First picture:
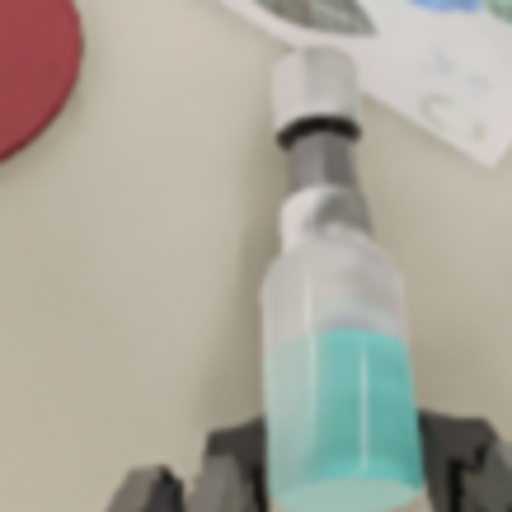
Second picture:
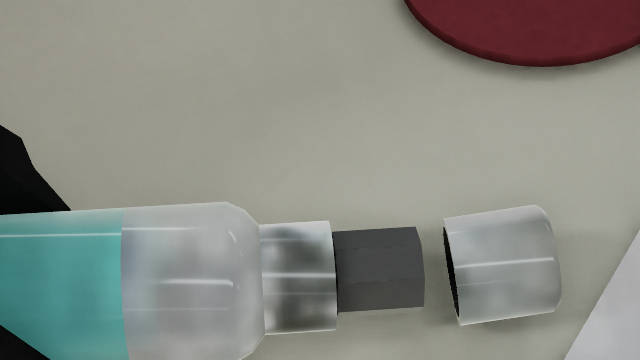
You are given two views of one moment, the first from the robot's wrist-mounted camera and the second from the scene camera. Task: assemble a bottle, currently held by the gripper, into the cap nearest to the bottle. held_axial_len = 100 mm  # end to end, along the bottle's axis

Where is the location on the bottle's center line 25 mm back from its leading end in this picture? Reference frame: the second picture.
(308, 276)
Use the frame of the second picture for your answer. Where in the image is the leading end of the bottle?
(417, 269)
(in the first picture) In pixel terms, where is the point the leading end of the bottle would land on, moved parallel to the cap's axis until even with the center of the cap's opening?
(319, 130)
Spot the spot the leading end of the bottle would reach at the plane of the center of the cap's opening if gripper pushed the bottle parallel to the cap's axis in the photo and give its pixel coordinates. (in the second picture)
(450, 264)
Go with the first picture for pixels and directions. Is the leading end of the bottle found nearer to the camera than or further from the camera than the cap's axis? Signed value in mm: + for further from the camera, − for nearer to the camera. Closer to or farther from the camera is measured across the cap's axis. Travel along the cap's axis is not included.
-3.4
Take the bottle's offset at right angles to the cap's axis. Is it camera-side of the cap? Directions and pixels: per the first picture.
Yes.
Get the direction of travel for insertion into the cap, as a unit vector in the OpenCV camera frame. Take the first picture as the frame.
[-0.04, -0.95, 0.30]
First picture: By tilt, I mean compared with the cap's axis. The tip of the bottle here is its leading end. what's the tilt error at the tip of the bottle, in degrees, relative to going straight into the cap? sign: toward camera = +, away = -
-9°
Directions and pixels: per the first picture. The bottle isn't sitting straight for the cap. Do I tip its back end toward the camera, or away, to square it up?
Away
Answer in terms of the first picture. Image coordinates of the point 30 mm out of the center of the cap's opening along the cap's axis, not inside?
(325, 231)
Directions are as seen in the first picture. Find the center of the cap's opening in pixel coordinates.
(319, 136)
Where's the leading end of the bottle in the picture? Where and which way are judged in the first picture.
(321, 154)
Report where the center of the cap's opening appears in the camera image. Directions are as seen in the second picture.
(451, 271)
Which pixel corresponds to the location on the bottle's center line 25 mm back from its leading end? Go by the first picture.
(327, 228)
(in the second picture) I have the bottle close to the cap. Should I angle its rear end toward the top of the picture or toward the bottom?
Bottom
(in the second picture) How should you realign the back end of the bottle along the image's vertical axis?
Tilt it down
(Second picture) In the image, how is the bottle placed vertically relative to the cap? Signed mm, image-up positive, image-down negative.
+1.7 mm
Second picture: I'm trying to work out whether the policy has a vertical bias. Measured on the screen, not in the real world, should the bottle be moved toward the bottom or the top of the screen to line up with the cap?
Bottom
